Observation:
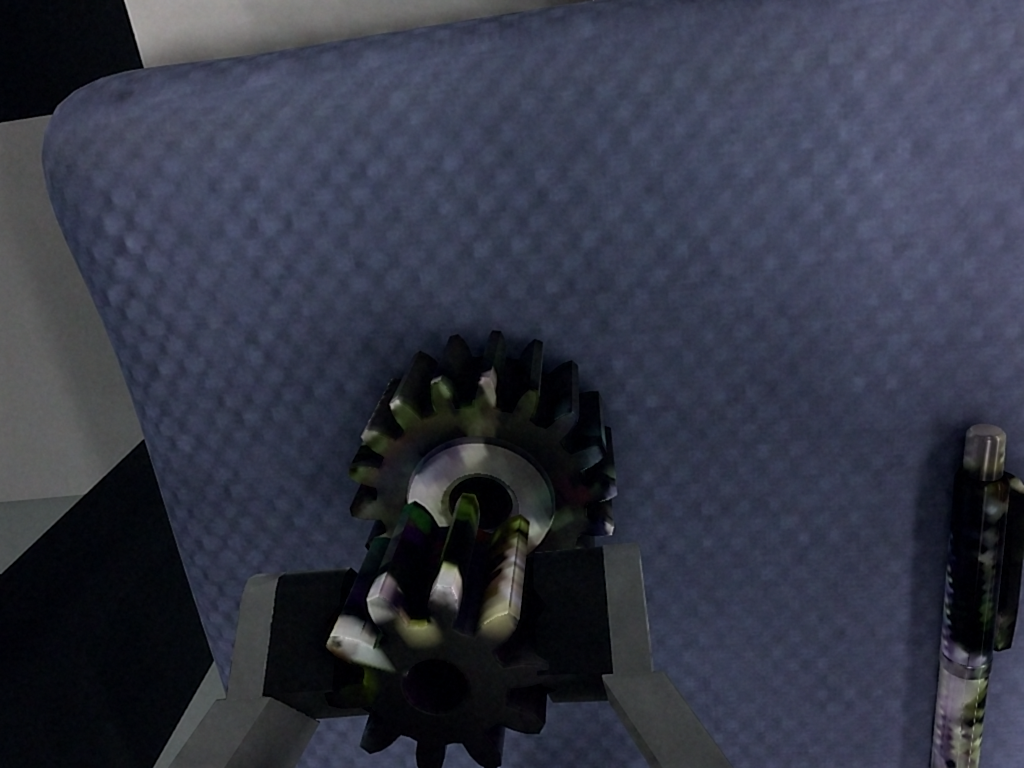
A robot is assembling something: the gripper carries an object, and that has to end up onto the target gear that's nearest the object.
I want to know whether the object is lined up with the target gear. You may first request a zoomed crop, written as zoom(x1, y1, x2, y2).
zoom(240, 248, 760, 768)
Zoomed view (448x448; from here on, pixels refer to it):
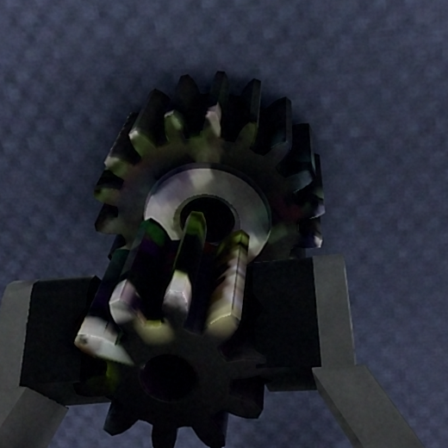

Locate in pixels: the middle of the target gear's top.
[206, 223]

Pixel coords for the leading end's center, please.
[190, 283]

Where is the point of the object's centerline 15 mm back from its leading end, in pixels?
[178, 335]

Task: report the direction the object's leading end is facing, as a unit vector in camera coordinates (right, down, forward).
[0.07, -0.34, 0.94]

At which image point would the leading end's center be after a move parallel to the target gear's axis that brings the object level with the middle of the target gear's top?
[204, 216]

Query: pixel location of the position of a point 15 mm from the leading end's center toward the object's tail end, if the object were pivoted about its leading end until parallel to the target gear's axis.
[179, 340]

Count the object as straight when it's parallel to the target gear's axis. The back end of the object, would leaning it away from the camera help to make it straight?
Yes

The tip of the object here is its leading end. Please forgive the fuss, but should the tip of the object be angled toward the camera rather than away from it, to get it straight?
Yes

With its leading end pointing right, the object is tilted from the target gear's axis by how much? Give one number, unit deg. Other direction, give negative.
1

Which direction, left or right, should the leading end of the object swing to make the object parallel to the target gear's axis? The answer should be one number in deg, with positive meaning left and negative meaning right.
1

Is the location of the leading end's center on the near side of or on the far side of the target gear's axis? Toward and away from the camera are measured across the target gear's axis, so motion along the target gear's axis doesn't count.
near side

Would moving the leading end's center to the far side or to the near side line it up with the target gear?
far side

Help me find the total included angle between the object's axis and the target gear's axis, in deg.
4

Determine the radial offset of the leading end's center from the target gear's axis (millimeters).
1.9
